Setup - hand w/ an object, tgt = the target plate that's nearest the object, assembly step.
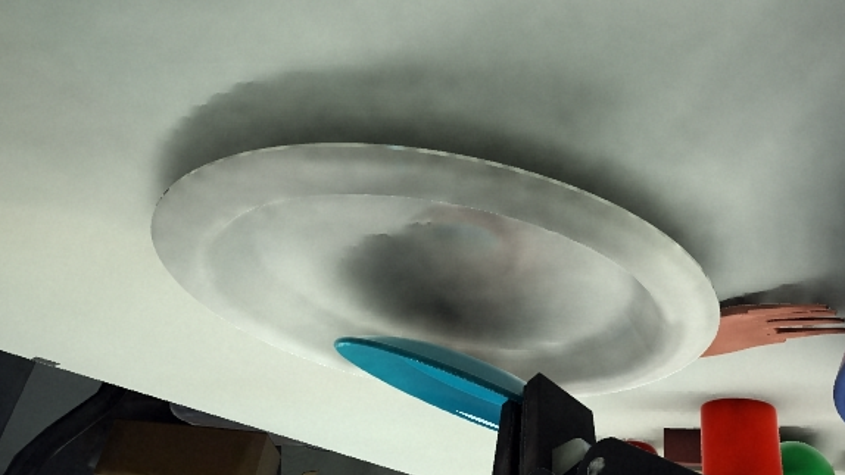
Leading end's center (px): (473, 375)
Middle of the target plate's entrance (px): (435, 324)
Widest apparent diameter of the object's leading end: 195 px
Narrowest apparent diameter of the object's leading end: 34 px
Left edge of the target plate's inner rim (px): (213, 289)
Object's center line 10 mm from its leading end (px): (462, 401)
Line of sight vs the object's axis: 80.1°
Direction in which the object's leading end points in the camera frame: [0.37, -0.87, 0.34]
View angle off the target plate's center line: 69.0°
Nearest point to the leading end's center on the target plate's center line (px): (430, 352)
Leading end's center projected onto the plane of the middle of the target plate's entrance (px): (476, 349)
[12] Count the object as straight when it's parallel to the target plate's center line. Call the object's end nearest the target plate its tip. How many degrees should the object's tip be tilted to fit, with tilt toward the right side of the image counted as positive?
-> -13.7°
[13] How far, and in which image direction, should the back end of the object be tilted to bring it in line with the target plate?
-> 13.7° to the right
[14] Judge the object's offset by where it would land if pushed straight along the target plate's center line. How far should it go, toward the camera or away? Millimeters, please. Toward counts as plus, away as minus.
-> +18.5 mm
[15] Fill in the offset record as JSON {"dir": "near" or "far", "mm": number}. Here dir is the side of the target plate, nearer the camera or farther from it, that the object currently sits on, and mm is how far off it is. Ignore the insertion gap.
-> {"dir": "far", "mm": 18.5}
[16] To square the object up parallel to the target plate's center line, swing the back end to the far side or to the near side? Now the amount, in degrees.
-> Near side, 7.0°
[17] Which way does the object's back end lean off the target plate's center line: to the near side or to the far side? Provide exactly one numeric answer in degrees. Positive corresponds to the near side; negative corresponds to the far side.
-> -7.0
